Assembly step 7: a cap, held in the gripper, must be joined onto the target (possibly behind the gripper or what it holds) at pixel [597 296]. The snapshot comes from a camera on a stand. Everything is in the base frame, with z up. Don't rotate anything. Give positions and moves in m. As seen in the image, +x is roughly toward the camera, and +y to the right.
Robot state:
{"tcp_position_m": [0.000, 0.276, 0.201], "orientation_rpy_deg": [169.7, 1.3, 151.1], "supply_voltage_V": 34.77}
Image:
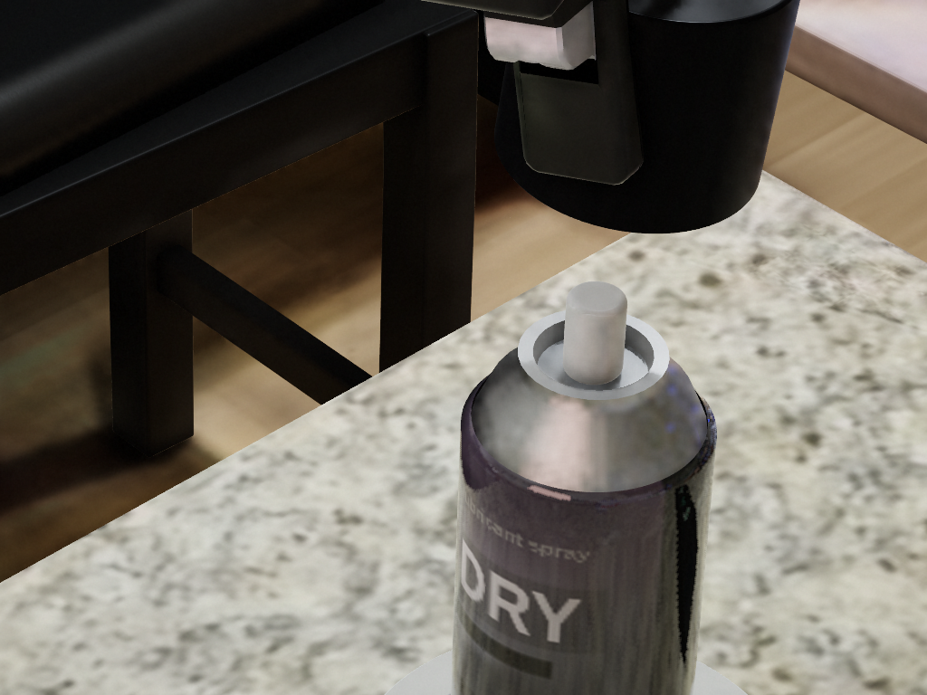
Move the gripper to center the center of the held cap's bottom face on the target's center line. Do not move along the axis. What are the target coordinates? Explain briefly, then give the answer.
Now at [0.000, 0.276, 0.201]
Move by [0.003, -0.004, 0.000]
x: 0.000 + 0.003 = 0.003
y: 0.276 - 0.004 = 0.272
z: 0.201 + 0.000 = 0.201
Answer: [0.003, 0.272, 0.201]

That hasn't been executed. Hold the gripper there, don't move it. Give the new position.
[0.000, 0.276, 0.201]
